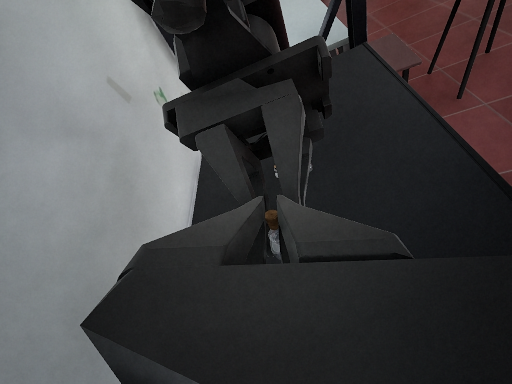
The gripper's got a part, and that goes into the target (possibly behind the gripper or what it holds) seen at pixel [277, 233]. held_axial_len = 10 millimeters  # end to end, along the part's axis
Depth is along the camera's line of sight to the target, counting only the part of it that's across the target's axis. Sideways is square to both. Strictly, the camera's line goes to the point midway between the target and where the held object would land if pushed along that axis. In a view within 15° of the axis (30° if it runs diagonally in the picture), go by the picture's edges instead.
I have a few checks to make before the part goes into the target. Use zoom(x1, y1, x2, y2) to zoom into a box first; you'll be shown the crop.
zoom(220, 160, 320, 260)
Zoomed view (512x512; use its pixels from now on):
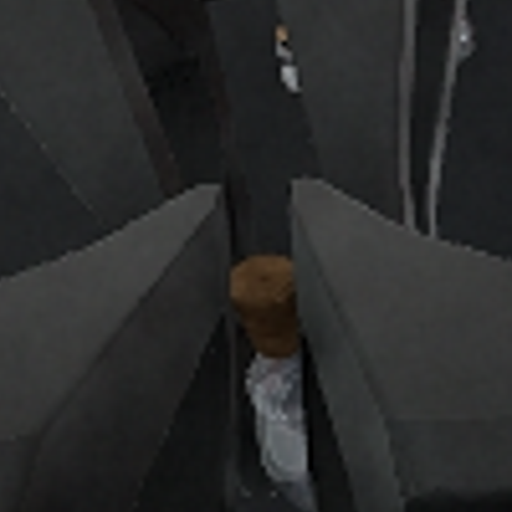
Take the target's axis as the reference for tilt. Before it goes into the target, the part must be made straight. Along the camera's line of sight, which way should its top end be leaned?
Toward the camera
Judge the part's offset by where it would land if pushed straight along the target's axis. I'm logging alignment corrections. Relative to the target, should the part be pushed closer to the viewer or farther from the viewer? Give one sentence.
It should be pushed closer to the viewer.
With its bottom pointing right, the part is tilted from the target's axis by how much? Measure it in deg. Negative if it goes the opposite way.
-10.7
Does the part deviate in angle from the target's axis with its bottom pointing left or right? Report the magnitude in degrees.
Left, 10.7°
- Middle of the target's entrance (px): [293, 374]
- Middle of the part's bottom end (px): [282, 345]
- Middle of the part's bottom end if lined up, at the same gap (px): [290, 369]
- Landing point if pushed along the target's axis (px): [286, 349]
